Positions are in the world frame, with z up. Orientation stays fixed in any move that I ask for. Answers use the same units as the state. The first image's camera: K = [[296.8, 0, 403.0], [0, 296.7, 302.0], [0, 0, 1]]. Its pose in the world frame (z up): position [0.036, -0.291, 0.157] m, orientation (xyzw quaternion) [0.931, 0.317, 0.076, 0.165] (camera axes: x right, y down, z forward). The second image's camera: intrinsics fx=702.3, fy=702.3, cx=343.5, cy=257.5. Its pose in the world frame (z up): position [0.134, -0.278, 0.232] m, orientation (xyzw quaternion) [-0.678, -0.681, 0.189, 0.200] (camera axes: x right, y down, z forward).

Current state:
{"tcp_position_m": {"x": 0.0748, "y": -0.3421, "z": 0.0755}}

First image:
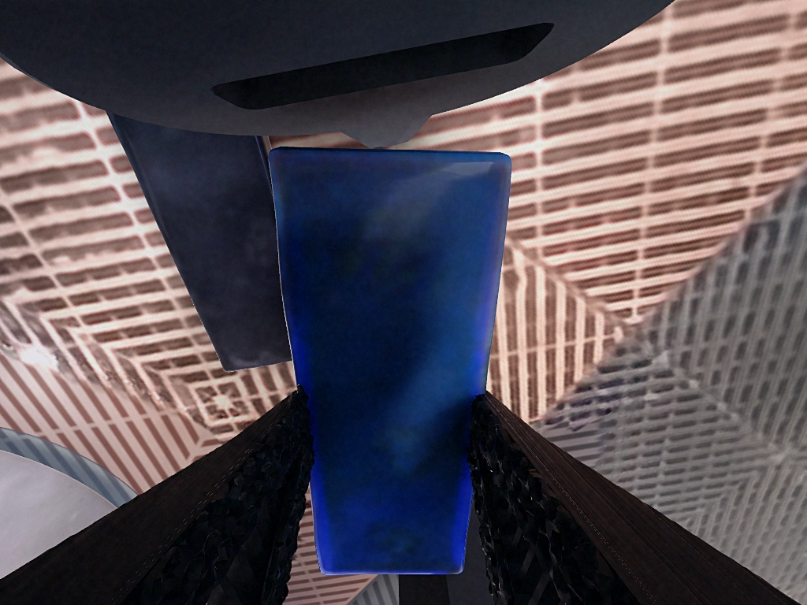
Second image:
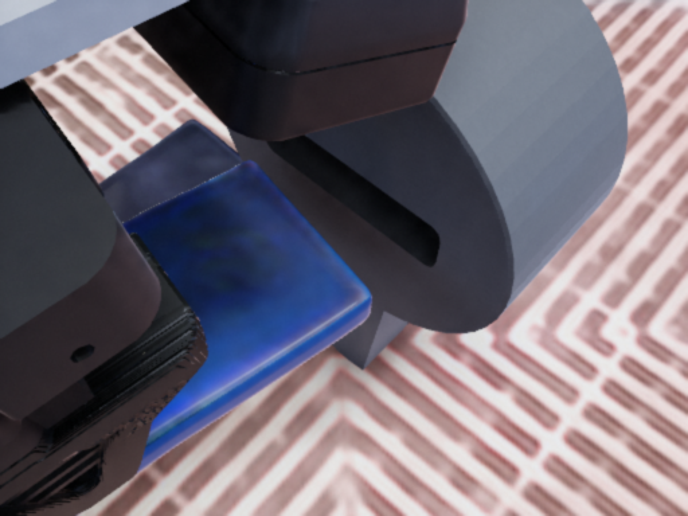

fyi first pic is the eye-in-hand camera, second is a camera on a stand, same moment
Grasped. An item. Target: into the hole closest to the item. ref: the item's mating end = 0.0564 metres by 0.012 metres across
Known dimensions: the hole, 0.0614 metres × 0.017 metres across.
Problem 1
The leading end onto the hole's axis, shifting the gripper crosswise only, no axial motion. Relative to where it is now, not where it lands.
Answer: {"x": 0.0001, "y": 0.0001, "z": 0.0077}
